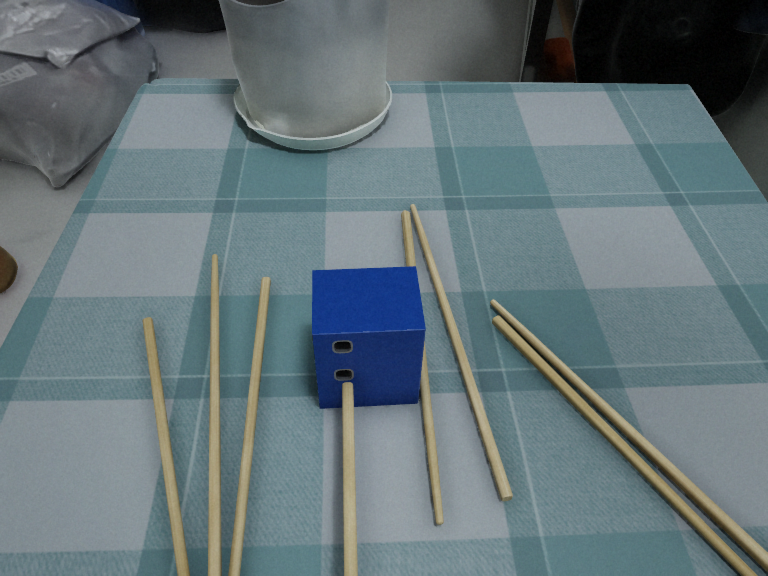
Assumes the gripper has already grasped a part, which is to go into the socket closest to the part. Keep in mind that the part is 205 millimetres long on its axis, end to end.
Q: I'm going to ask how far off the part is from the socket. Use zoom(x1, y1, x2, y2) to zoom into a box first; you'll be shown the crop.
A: zoom(290, 330, 390, 430)
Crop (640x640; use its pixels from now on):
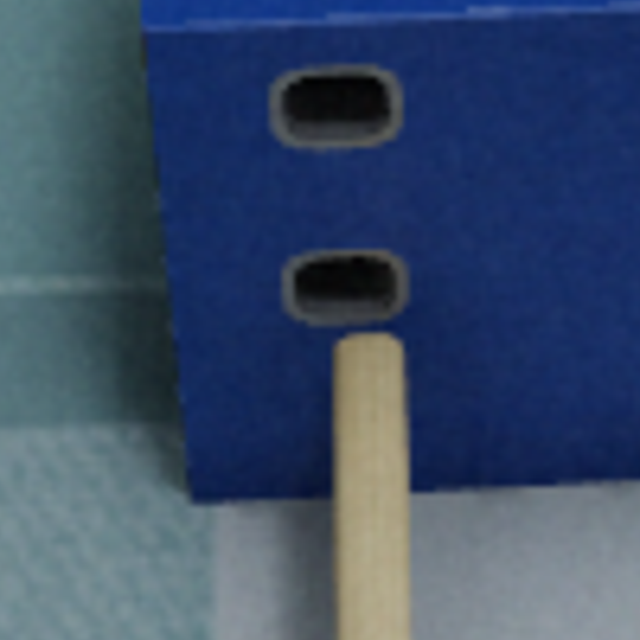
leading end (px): (368, 355)
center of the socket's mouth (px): (344, 287)
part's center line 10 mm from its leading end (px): (370, 462)
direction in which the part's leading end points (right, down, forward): [-0.06, -0.64, 0.77]
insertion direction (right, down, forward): [-0.07, -0.72, 0.69]
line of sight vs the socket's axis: 54.1°
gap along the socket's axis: 2.4 mm
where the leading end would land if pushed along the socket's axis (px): (367, 327)
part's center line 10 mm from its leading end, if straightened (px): (373, 472)
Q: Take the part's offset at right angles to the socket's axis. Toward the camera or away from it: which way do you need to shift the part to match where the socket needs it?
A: Toward
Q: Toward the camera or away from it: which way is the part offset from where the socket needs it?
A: Away
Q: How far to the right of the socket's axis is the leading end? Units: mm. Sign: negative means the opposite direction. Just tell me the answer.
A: +1.5
